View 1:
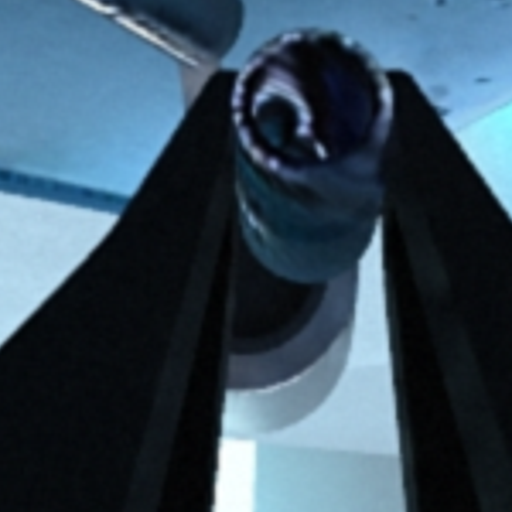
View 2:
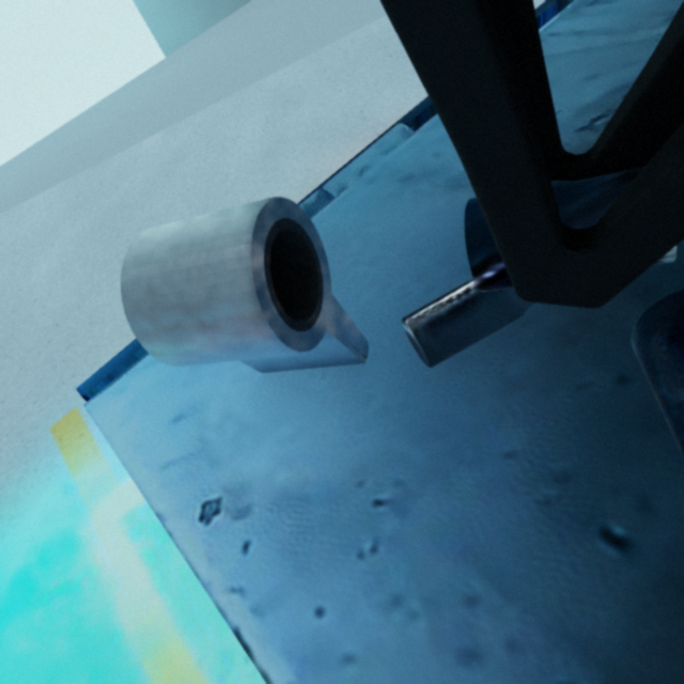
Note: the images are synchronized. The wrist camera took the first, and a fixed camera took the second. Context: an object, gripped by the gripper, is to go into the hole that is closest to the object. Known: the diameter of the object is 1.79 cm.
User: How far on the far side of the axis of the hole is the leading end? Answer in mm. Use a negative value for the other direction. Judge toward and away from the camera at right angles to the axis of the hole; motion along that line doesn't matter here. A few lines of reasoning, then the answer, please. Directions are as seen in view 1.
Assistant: View 1: leading end at (309, 208), hole at (249, 263)
View 2: leading end at (476, 245), hole at (296, 275)
Let g be the gap along the axis, d the offset away from view 1's camera, and s the offset to the right in view 1
s ≈ 9.8 mm
In view 1 it looks 4.4 mm out along the axis: 0.28 g + 0.95 d - 0.1 s = 4.4
In view 2 it looks 35.1 mm out along the axis: 0.87 g + 0.34 d - 0.36 s = 35.1
Solving: g = 47.7 mm, d = -8.4 mm
So: -8.4
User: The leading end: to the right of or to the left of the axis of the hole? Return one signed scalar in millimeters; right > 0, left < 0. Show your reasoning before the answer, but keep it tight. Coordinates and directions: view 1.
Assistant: Leading end at (309, 208), hole at (249, 263)
Gap along the axis ≈ 47.6 mm
Pushed straight in, it lands at (310, 307)
Its miss has a component of 56.7 px right
Scale that way ≈ 5.77 px/mm
Offset = 56.7 / 5.77 = 9.8 mm
So: 9.8
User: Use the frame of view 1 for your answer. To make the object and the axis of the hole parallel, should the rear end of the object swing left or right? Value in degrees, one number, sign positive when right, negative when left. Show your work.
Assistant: Leading end at (309, 208)
30 mm back along its center line: (312, 108)
If it were straight, that would be at (307, 106)
The difference has a component of 4.8 px right
At about 9.53 px/mm, that's 4.8 / 9.53 = 0.5 mm
Its rear end leans asin(0.5 / 30) = 1° that way, so its leading end points left
So: -1
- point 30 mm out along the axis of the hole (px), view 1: (237, 201)
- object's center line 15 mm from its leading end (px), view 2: (559, 231)
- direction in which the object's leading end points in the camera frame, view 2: [-0.89, 0.09, 0.45]
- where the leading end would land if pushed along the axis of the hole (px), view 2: (269, 282)
